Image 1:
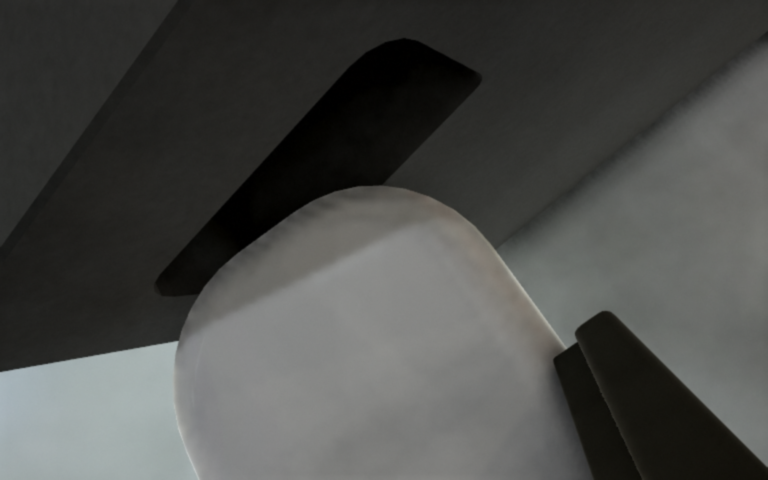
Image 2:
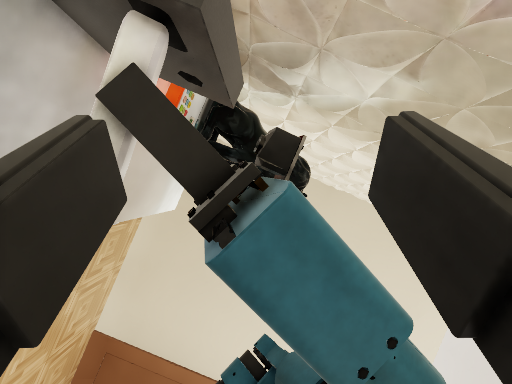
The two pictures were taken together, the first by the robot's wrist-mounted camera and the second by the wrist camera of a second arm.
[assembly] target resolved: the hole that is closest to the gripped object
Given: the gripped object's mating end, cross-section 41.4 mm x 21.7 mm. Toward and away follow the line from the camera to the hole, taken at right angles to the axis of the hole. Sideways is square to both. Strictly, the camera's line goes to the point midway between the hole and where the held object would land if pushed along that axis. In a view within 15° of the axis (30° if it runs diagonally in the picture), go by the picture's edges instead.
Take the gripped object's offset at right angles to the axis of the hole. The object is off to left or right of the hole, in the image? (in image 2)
Left
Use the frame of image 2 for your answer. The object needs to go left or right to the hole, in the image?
Right
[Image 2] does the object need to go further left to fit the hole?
no
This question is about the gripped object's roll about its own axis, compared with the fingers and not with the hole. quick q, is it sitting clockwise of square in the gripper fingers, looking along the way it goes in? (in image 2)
yes
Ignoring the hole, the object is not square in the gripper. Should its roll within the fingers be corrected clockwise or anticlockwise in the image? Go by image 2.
Anticlockwise
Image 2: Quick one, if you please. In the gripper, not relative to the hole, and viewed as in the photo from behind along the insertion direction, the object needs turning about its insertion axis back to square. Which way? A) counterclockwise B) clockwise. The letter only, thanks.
A
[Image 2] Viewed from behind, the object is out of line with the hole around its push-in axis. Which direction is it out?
Clockwise
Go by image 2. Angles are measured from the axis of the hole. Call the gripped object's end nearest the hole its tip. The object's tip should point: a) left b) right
b
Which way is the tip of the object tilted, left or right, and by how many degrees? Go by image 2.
Left, 3.8 degrees
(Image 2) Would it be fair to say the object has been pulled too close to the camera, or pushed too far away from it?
pulled
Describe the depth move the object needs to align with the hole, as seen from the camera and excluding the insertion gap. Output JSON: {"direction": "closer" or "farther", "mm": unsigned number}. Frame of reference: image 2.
{"direction": "farther", "mm": 6.9}
